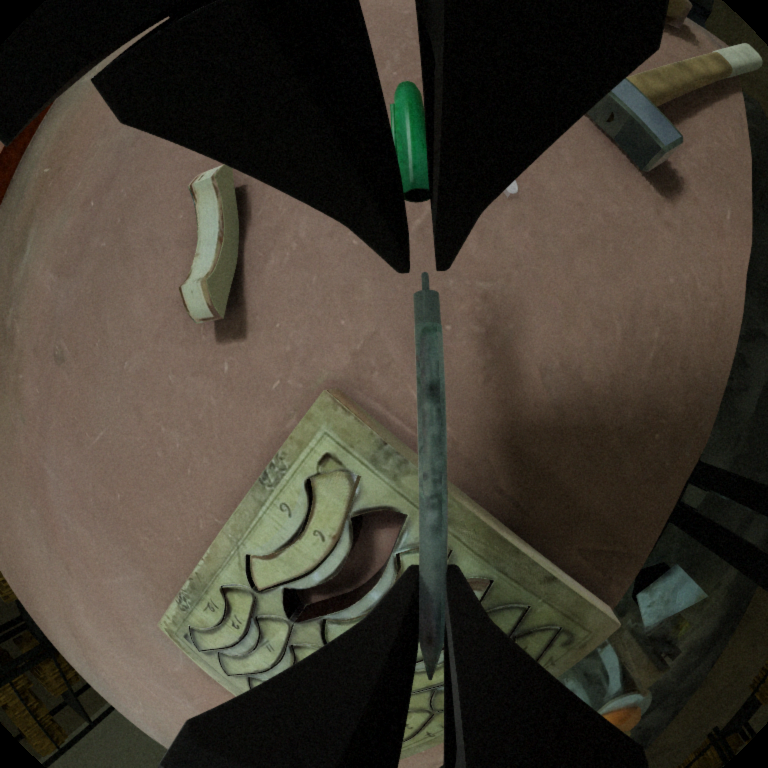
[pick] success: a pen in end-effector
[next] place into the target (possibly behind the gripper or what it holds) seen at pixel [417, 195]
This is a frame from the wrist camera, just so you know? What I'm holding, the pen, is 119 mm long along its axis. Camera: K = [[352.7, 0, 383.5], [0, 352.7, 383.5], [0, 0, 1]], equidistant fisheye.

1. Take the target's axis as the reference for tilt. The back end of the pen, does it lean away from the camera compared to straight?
No

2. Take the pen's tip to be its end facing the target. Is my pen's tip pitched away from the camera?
Yes.

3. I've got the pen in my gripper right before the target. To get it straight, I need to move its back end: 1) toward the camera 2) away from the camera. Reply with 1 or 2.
2

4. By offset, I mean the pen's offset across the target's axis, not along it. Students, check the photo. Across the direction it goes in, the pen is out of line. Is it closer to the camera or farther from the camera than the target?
Farther

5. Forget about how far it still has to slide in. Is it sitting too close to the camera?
No
